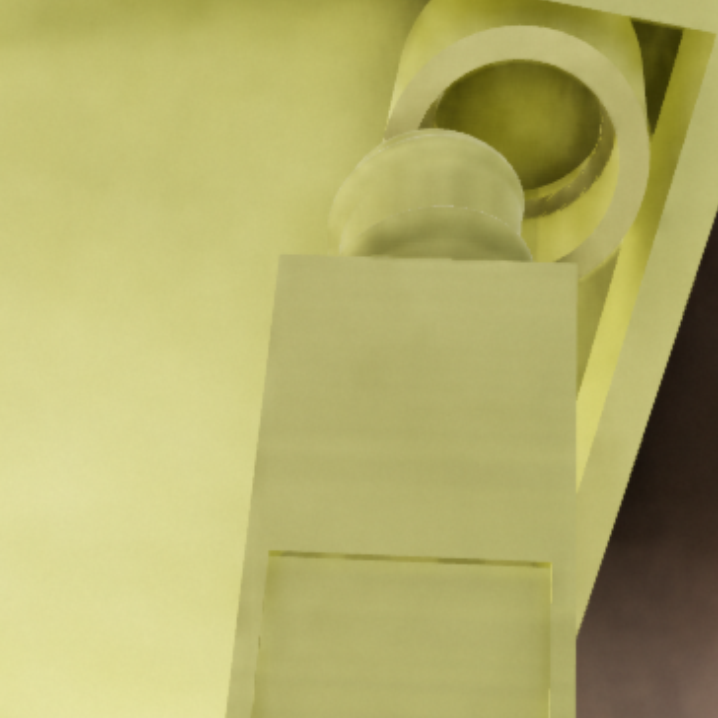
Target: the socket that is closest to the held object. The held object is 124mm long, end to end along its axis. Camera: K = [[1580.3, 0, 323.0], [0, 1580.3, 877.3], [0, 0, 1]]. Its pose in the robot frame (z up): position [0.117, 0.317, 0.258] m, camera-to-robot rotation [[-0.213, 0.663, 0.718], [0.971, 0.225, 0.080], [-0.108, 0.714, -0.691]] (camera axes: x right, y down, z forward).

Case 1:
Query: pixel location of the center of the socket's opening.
[513, 169]
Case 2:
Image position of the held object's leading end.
[434, 200]
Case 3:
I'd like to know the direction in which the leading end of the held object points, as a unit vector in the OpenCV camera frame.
[0.07, -0.90, 0.44]
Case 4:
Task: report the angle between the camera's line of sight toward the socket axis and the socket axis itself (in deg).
22
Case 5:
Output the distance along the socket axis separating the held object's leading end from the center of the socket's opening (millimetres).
10.3
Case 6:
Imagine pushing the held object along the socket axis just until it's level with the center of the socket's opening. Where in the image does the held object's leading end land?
[439, 164]
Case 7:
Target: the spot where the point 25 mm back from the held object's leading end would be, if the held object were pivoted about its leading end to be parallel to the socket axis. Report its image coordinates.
[420, 300]
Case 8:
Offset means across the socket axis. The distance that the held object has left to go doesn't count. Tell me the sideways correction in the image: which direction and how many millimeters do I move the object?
Right, 8.9 mm
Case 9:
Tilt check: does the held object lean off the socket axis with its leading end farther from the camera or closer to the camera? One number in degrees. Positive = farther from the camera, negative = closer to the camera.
-18
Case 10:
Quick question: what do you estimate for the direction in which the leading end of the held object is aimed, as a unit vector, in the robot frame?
[-0.30, -0.10, -0.95]
